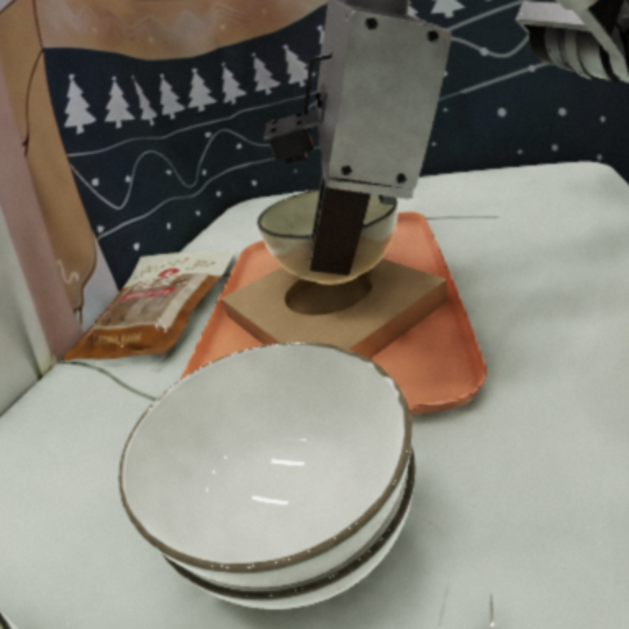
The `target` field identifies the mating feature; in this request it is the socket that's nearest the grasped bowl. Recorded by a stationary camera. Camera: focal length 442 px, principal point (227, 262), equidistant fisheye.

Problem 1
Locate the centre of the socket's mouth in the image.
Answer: (328, 289)

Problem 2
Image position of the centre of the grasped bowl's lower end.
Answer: (336, 271)

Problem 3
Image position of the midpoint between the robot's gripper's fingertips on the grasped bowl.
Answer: (328, 260)

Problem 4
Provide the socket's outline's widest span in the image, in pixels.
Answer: 90 px

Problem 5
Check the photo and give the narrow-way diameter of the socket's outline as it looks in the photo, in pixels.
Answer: 45 px

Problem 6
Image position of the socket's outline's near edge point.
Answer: (333, 312)

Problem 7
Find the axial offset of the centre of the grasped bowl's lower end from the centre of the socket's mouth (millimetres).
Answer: 7.4 mm

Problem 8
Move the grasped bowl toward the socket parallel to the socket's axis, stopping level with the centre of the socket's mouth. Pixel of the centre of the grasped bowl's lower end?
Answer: (338, 278)

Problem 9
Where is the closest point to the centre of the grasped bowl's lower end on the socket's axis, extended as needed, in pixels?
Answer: (326, 281)

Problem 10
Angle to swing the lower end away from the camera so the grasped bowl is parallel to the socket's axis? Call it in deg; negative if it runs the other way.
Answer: 0

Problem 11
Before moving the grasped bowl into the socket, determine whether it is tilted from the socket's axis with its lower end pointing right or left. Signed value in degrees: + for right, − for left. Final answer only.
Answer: -4

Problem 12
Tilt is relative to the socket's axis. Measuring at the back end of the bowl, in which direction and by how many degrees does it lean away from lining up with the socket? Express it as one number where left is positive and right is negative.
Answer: -4°

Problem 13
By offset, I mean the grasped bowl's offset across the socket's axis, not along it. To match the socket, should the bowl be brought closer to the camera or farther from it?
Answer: Closer

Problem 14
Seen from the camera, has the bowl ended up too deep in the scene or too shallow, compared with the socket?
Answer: Too deep
